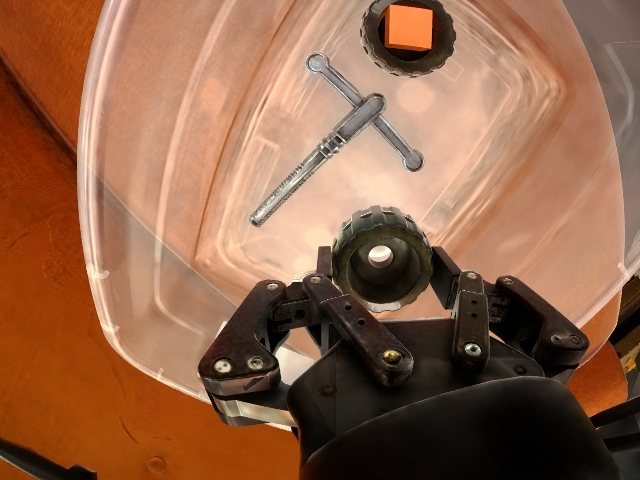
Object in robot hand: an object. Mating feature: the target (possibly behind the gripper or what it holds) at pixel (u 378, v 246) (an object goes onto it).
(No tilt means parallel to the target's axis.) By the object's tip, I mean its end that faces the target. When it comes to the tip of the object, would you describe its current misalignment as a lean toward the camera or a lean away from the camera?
Away
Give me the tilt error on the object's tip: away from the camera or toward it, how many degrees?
Away from the camera, 11°
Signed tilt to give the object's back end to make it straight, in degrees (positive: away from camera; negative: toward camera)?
+11°
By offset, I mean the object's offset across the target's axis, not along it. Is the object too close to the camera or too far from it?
Too close
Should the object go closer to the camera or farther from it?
Farther
